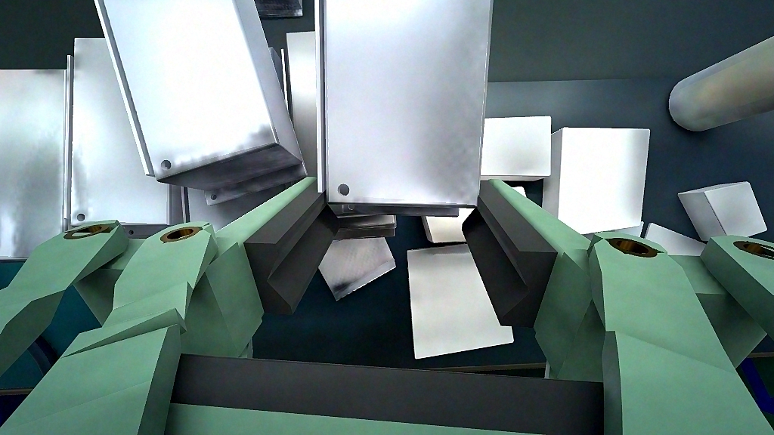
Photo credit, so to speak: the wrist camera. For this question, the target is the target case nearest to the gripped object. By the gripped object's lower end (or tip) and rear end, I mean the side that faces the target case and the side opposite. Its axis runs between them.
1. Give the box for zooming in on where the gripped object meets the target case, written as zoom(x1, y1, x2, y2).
zoom(230, 0, 600, 370)
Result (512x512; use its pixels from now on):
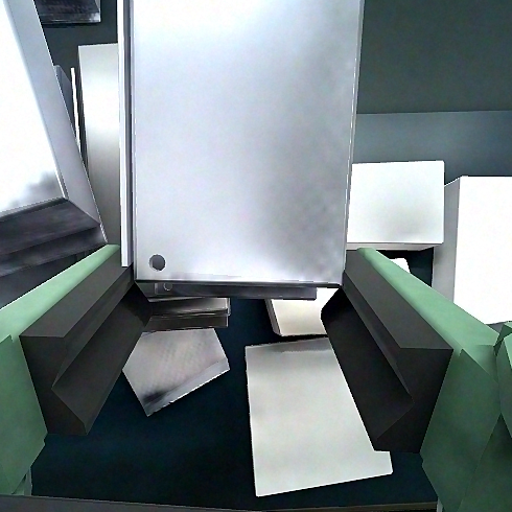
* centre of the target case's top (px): (152, 167)
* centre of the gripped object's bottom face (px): (239, 121)
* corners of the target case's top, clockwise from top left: (75, 43), (207, 33), (230, 292), (95, 304)
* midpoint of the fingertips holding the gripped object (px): (235, 279)
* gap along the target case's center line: 25.1 mm
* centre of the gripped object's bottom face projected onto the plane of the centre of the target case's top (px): (233, 157)
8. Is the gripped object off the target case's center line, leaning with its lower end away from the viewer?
yes
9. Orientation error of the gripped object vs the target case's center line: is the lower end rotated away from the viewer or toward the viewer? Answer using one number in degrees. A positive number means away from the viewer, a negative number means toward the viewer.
8
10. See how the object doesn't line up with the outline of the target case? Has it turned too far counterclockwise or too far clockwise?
clockwise
